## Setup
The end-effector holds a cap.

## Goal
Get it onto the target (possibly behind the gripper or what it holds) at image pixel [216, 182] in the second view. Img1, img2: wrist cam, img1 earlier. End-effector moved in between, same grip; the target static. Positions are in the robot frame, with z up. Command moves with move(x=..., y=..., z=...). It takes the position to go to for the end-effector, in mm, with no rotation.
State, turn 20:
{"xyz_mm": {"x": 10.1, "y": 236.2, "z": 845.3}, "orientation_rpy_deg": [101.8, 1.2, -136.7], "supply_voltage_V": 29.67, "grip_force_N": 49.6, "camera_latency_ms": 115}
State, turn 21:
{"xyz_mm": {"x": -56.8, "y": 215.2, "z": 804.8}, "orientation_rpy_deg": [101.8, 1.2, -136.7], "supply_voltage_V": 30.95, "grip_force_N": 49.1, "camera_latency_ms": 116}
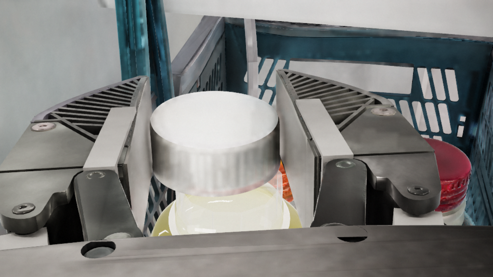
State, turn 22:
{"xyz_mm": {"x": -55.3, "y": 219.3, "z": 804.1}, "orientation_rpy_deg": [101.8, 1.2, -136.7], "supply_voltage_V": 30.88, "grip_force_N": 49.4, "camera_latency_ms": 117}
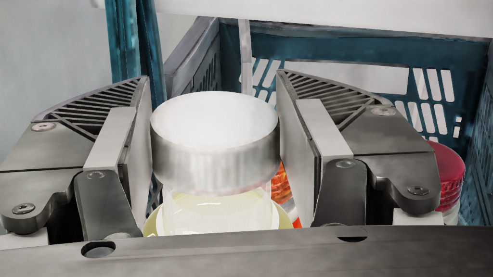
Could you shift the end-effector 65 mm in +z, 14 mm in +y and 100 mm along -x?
move(x=-155.3, y=233.3, z=869.1)
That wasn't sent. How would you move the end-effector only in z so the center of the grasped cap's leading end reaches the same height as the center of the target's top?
move(x=-55.3, y=219.3, z=798.9)
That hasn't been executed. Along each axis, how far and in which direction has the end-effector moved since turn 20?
{"x": -65.4, "y": -16.9, "z": -41.2}
